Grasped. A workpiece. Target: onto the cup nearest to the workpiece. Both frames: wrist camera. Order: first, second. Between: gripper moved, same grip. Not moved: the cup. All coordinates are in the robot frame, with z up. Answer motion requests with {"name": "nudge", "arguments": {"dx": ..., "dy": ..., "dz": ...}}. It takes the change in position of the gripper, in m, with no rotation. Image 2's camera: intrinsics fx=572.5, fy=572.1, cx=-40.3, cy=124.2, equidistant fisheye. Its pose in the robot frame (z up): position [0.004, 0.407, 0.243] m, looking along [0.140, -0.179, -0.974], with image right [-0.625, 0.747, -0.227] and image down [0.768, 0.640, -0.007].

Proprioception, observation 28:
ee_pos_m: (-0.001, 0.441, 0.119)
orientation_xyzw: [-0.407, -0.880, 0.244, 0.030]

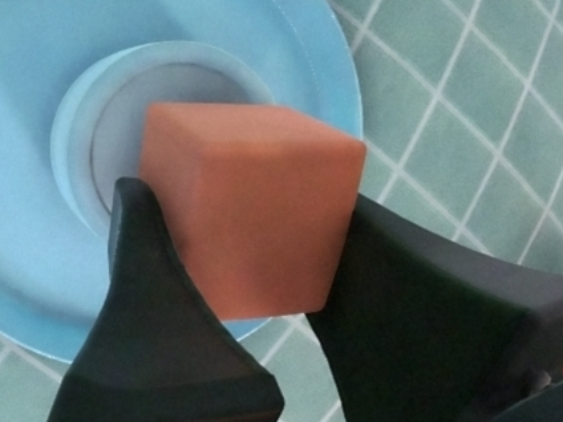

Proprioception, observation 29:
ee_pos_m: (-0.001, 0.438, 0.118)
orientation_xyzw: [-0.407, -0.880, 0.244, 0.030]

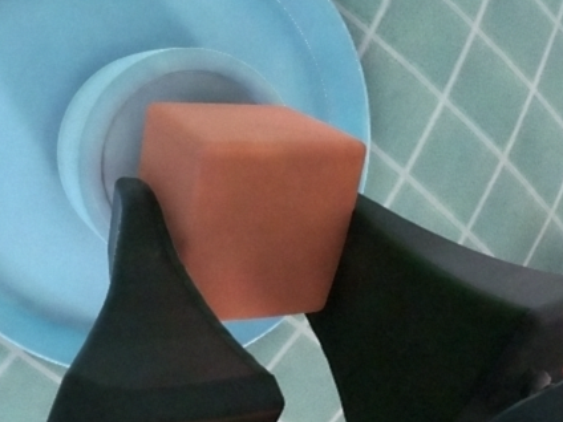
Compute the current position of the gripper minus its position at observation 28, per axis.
(0.000, -0.003, -0.001)
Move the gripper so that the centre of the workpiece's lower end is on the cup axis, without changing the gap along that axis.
{"name": "nudge", "arguments": {"dx": -0.001, "dy": -0.004, "dz": 0.000}}
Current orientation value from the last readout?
[-0.407, -0.880, 0.244, 0.030]
